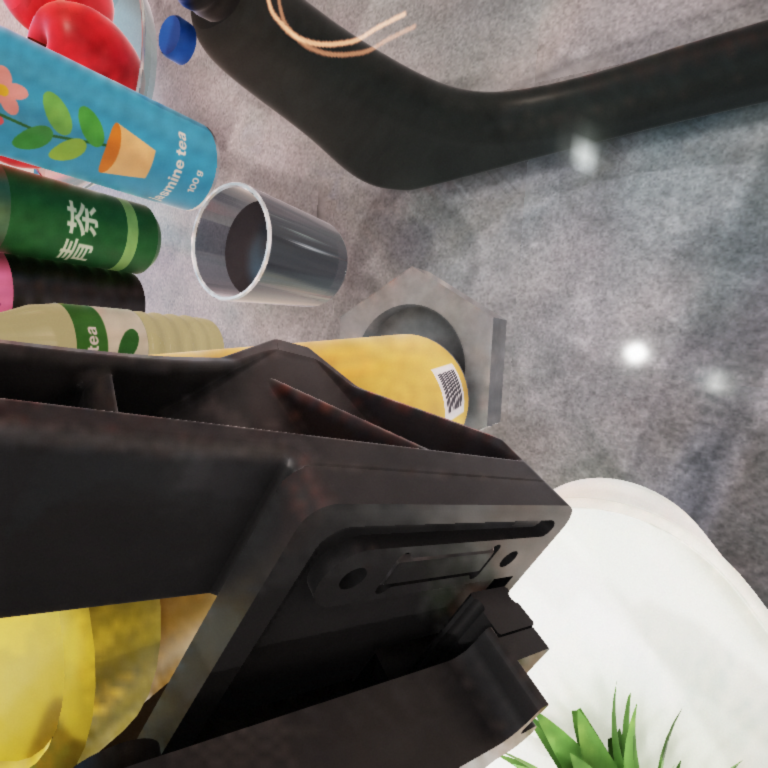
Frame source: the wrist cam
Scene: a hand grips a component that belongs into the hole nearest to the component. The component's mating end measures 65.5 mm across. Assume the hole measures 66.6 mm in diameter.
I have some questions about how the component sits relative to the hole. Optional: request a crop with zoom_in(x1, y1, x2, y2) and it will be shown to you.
zoom_in(270, 270, 560, 560)
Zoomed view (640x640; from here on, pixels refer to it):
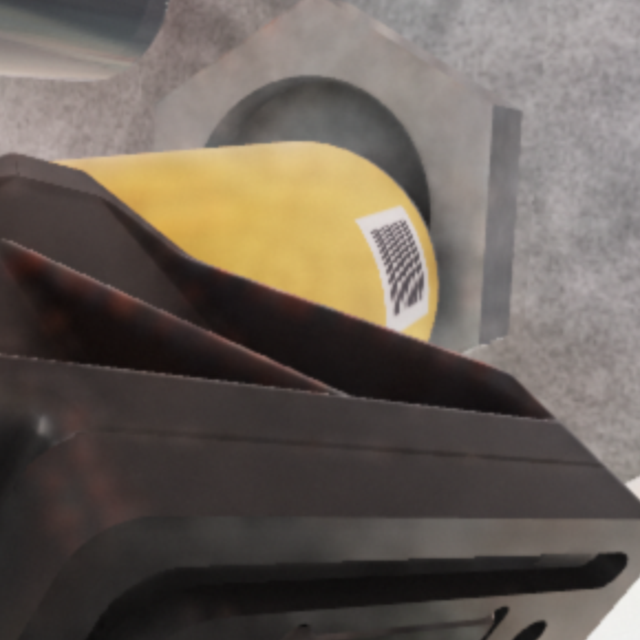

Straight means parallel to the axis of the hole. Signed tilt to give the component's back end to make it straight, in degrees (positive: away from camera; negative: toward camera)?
+7°

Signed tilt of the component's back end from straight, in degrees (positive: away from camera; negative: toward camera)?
-7°

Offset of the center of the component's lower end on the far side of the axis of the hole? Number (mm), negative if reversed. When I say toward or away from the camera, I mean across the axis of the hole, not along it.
-3

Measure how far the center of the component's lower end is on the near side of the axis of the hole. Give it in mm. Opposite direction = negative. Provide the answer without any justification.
+3

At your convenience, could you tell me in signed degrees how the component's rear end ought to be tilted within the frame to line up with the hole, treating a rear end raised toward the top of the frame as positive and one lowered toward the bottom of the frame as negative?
+5°

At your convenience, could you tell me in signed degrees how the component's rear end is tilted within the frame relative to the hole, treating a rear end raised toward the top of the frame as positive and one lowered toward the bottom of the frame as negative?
-5°

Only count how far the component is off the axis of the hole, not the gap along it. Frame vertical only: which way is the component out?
Toward the bottom

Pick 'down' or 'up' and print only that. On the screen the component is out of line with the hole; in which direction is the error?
down
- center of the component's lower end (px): (304, 279)
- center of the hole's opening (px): (301, 213)
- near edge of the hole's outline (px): (430, 201)
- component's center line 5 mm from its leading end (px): (297, 282)
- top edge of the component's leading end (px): (289, 143)
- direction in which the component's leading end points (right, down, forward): [0.41, -0.12, 0.91]
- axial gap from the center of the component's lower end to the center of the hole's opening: 6 mm
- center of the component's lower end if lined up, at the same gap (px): (290, 213)
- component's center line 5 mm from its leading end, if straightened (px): (294, 281)
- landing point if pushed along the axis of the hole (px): (316, 278)
